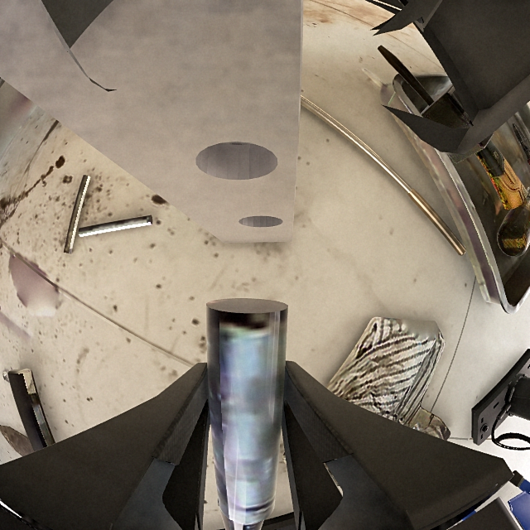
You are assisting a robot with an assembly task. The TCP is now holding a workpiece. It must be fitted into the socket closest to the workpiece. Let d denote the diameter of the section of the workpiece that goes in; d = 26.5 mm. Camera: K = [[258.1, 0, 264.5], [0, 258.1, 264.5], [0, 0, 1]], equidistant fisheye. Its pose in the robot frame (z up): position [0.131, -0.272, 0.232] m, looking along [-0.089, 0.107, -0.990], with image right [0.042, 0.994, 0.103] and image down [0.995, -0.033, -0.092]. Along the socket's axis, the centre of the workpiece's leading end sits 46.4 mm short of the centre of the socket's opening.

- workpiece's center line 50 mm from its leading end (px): x=246, y=429

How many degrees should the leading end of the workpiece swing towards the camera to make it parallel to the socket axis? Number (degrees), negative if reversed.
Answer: -7

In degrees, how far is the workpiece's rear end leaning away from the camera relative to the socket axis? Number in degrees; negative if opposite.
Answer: +7

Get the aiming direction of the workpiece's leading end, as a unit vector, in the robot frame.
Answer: [-0.99, 0.06, 0.12]

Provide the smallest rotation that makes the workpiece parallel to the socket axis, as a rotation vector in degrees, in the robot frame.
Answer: [0, -7, 1]

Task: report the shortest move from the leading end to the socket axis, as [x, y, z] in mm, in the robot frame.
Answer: [-0.2, -4.2, 5.7]

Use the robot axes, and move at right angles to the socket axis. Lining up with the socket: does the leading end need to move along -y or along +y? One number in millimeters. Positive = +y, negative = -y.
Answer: -4.2
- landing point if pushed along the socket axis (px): x=248, y=171
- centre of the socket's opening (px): x=236, y=163
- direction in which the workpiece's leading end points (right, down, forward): [0.03, -1.00, -0.03]

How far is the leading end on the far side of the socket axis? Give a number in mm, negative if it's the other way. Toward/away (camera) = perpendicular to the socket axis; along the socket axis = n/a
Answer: +5.8

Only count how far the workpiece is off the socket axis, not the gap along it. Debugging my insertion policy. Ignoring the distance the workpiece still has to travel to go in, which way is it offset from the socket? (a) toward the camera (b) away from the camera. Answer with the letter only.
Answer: b
